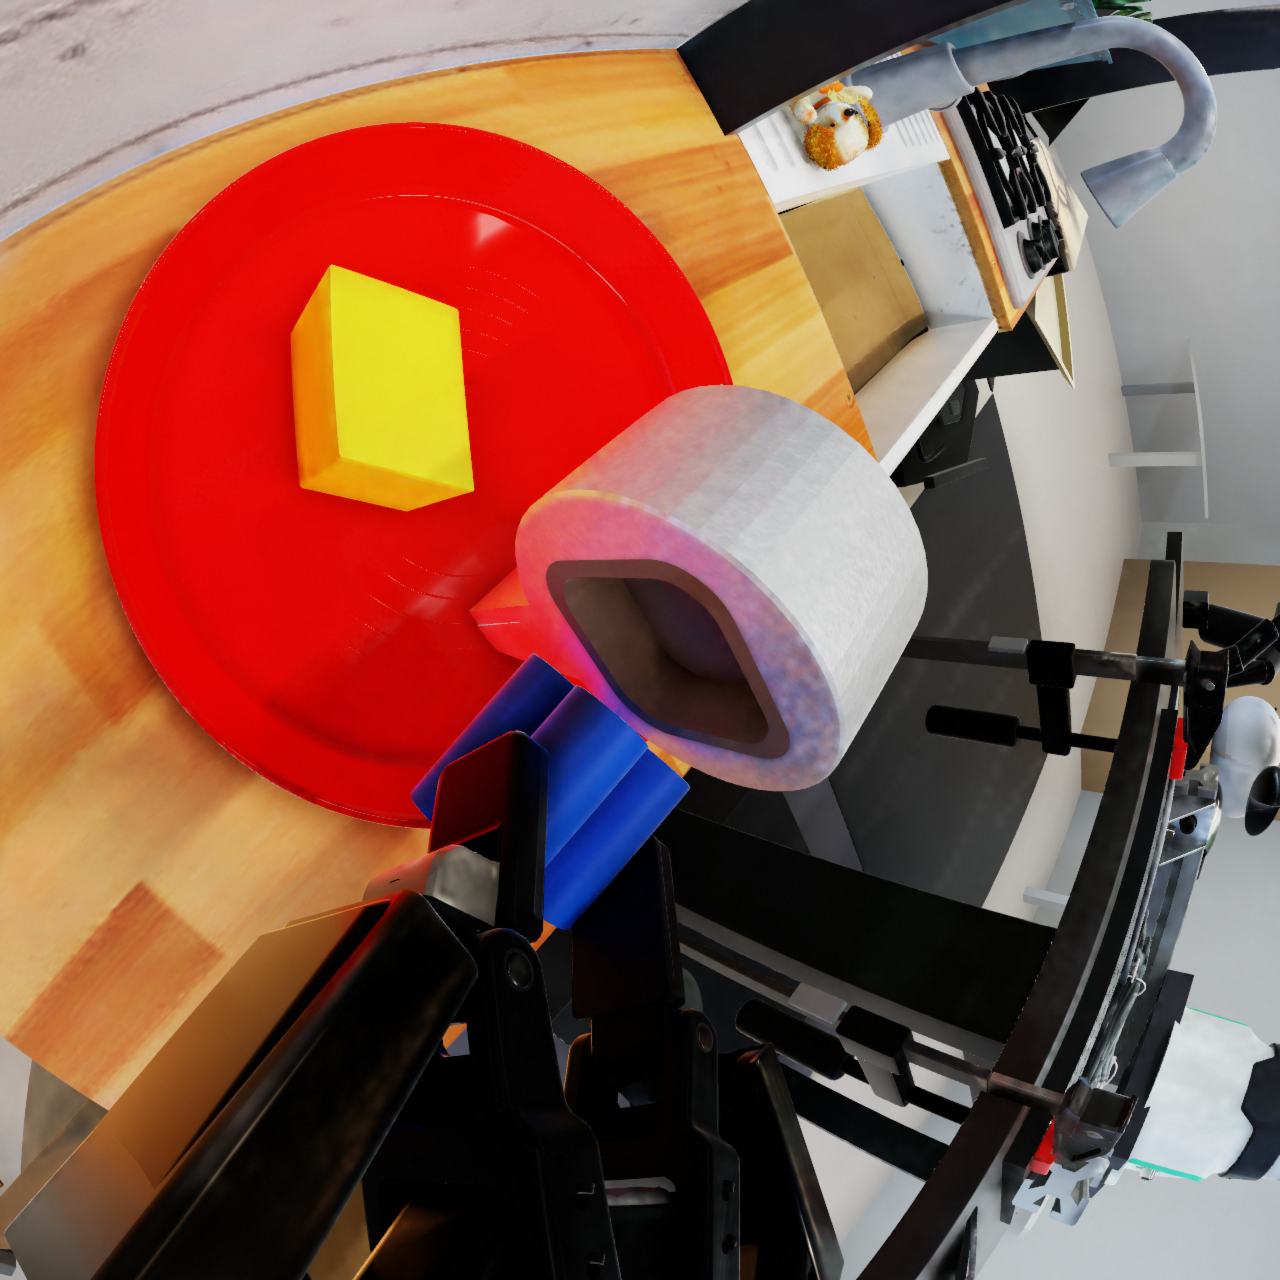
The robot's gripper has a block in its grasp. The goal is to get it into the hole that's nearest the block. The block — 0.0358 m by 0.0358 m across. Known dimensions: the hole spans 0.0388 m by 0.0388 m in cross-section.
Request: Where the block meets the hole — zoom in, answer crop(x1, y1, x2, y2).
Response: crop(450, 520, 820, 890)
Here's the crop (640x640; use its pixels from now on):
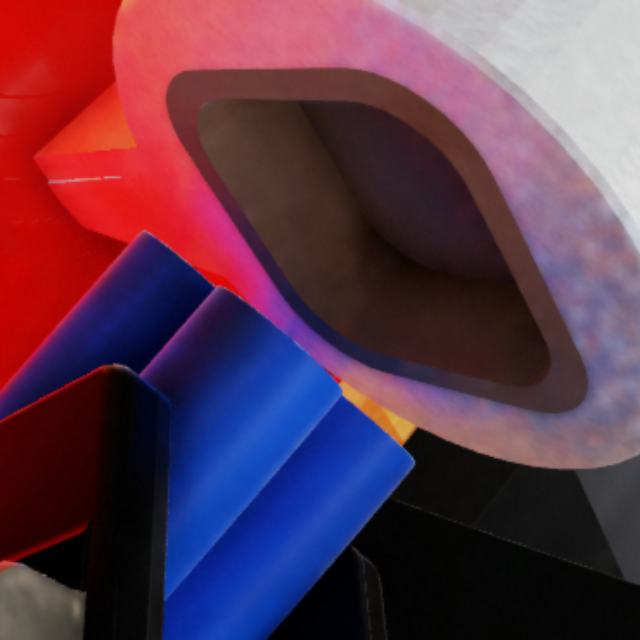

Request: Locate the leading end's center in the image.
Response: (277, 347)

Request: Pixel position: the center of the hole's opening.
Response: (366, 245)

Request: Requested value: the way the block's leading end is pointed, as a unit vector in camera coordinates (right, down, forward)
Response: [0.64, -0.74, 0.20]

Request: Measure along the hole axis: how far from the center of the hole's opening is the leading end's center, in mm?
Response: 7.4 mm

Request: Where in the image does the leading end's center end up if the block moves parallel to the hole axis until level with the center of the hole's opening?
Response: (315, 304)

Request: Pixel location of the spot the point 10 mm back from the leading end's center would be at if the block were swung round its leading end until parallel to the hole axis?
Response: (225, 408)

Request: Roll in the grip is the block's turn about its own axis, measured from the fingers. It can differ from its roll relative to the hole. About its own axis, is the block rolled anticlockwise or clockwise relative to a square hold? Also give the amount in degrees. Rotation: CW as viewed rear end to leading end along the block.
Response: clockwise, 7°

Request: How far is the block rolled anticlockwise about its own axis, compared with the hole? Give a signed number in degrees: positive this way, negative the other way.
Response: -7

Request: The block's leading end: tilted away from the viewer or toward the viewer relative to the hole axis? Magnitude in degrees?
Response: toward, 16°

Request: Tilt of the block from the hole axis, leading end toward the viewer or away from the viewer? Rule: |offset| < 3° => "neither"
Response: toward

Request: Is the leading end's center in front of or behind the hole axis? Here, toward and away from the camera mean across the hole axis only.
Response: behind

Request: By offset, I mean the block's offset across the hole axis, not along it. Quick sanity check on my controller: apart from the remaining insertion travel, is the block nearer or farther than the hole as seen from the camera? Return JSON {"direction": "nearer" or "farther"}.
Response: {"direction": "farther"}

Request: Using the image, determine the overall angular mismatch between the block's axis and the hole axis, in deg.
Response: 16°
